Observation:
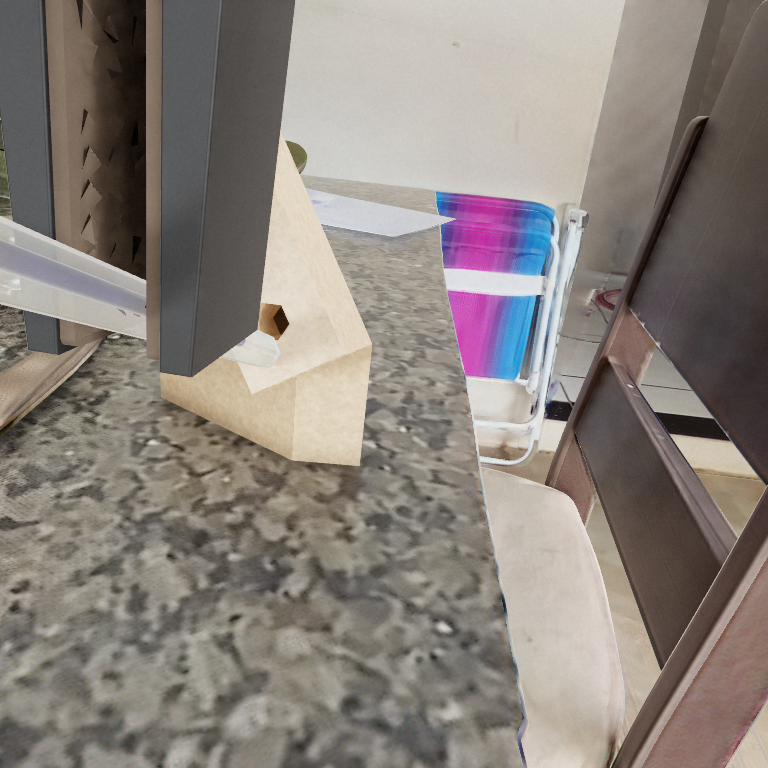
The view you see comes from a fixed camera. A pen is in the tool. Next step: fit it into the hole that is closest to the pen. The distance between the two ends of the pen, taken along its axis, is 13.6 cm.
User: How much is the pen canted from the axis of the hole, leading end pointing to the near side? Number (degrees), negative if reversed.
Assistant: -4
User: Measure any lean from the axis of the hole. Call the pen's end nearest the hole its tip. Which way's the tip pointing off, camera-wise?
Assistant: Away from the camera.
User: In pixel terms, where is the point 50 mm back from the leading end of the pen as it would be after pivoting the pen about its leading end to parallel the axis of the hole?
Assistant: (165, 374)
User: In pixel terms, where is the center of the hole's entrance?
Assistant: (269, 321)
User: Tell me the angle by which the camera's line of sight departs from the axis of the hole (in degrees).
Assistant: 17°
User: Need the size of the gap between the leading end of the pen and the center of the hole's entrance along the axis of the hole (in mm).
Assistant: 2.2 mm
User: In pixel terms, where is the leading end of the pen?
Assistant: (263, 351)
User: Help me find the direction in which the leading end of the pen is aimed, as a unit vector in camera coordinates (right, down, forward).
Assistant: [0.08, 0.04, 1.00]
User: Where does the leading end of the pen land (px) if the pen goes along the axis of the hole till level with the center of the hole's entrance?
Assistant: (266, 350)
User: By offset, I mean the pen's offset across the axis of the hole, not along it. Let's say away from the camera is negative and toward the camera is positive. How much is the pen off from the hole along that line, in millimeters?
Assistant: -1.9 mm
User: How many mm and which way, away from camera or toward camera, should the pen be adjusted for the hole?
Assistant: 1.9 mm toward the camera.
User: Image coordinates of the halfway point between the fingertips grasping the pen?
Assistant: (155, 332)
